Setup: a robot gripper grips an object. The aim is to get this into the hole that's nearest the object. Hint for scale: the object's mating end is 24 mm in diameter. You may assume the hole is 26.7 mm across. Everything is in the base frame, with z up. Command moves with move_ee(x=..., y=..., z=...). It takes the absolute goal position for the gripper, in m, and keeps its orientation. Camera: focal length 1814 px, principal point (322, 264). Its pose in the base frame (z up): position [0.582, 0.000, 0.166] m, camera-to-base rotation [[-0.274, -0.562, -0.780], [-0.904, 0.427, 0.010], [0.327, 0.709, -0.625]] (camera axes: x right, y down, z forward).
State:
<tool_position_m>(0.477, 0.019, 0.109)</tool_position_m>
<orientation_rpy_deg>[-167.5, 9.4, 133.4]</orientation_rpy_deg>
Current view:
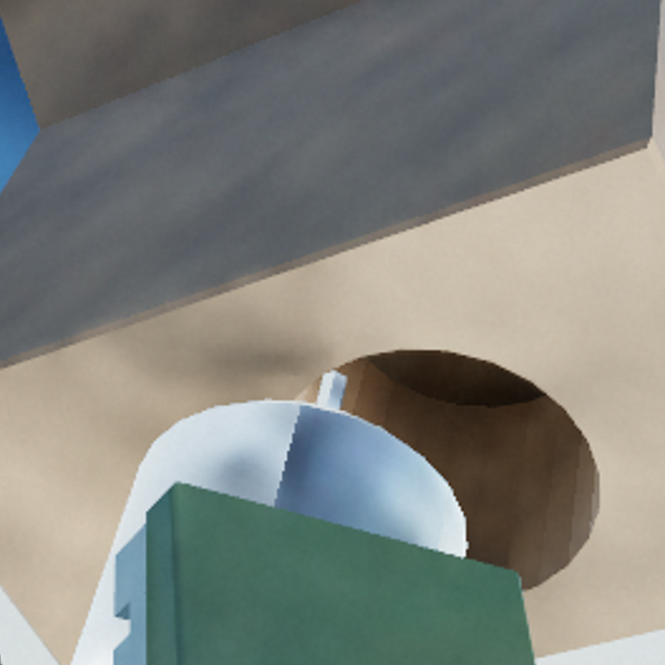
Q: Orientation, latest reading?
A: [-167.5, 9.4, 133.4]
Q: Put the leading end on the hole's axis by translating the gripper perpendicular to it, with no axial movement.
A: move_ee(x=0.465, y=0.016, z=0.115)
